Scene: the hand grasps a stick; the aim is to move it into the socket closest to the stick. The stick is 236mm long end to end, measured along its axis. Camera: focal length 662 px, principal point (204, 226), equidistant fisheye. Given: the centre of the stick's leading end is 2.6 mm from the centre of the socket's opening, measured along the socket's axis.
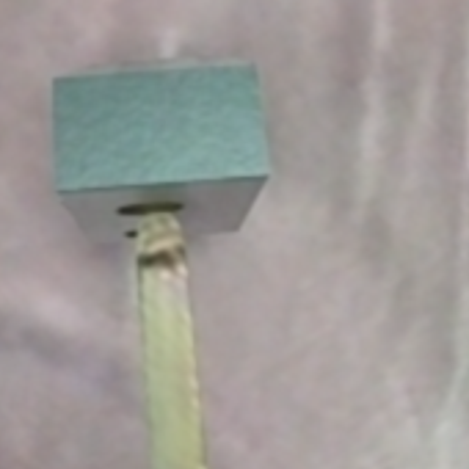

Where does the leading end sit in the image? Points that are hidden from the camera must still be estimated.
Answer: (157, 216)

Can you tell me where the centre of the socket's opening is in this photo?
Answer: (149, 208)

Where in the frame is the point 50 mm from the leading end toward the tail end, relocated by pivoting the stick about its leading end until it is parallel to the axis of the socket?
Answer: (171, 384)

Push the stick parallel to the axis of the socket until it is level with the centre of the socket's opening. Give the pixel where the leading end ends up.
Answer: (157, 208)

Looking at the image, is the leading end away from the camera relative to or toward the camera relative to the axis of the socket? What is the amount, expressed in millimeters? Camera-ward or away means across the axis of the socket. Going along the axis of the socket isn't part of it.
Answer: Hard to tell from this view: probably between 12.0 mm toward and 3.0 mm away. A closer look or another angle would help.

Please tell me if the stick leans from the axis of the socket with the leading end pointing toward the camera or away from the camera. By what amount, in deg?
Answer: Away, 11°

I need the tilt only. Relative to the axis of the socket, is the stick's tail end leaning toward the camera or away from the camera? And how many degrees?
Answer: Toward, 11°
